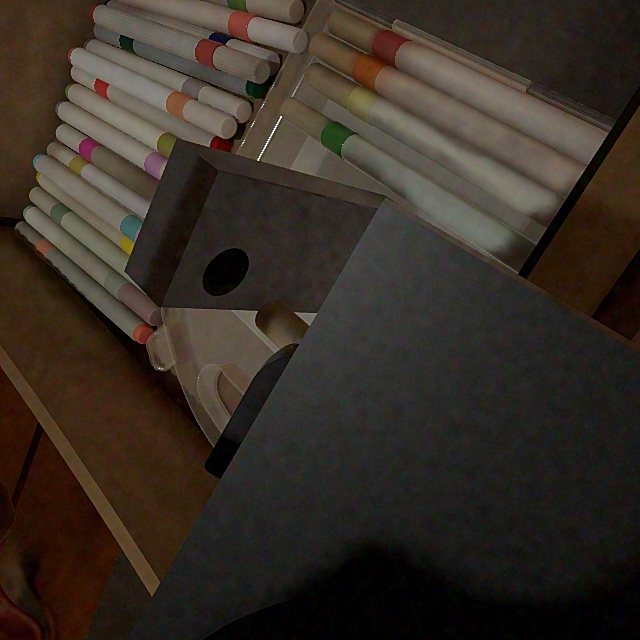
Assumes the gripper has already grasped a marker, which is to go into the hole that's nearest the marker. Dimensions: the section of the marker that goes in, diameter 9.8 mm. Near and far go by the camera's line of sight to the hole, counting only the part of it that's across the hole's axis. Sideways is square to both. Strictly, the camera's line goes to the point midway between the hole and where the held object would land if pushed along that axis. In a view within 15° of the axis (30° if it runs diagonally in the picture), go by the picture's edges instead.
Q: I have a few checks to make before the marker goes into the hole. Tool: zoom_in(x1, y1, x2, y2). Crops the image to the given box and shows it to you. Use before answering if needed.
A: zoom_in(190, 240, 360, 410)
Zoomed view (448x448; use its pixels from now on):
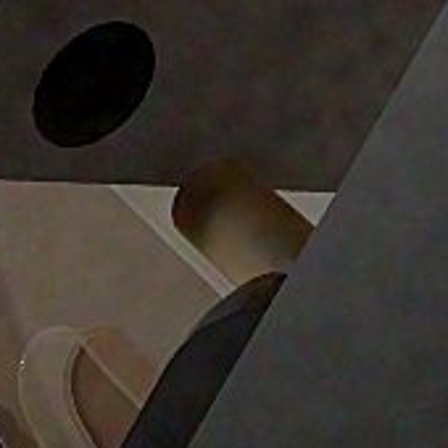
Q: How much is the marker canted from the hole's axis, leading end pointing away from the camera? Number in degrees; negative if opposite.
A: 2
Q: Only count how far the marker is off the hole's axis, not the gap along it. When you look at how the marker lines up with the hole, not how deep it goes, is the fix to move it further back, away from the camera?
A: No
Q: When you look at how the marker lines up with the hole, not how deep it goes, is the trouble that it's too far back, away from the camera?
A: Yes
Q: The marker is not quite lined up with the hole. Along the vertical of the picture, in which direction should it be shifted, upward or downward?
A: Upward
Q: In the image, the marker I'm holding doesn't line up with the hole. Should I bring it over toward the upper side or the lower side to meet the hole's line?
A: upper
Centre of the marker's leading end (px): (205, 193)
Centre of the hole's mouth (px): (95, 85)
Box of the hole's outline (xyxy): [33, 21, 154, 147]
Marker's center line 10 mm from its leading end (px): (263, 246)
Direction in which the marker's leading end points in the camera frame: [-0.63, -0.54, 0.56]
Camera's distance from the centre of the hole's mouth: 19.3 cm
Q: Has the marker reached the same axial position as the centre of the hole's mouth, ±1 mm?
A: No
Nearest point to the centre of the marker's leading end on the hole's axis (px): (167, 150)
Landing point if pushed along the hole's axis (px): (135, 129)
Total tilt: 2°
